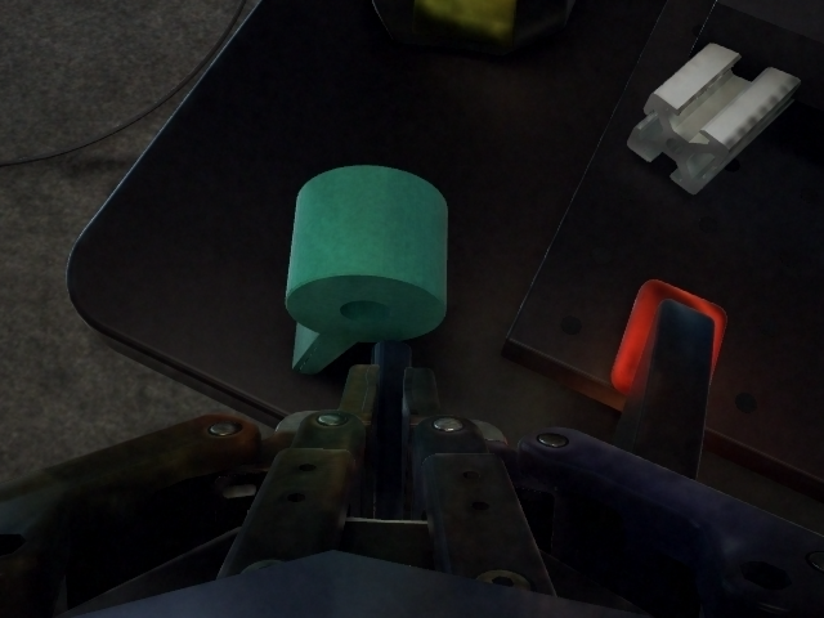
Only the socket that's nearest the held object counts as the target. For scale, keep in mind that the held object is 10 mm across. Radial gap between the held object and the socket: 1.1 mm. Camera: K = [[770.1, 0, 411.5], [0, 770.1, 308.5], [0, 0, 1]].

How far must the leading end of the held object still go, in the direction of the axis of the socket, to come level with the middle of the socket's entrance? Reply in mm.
2.8 mm

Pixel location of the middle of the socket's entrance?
(365, 311)

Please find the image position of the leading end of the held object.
(391, 348)

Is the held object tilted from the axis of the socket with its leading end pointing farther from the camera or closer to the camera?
Farther

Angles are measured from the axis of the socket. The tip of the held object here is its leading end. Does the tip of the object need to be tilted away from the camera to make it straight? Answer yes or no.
no

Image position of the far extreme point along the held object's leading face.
(390, 357)

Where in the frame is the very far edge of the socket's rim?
(365, 322)

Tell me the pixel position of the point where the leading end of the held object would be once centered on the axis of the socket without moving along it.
(365, 322)

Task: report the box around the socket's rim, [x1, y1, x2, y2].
[340, 300, 391, 322]

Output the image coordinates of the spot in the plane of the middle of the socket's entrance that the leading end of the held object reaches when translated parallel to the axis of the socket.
(392, 338)

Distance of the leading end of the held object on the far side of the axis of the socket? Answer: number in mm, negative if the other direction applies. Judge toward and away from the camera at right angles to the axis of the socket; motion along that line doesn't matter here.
15.3

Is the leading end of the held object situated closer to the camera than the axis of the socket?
No
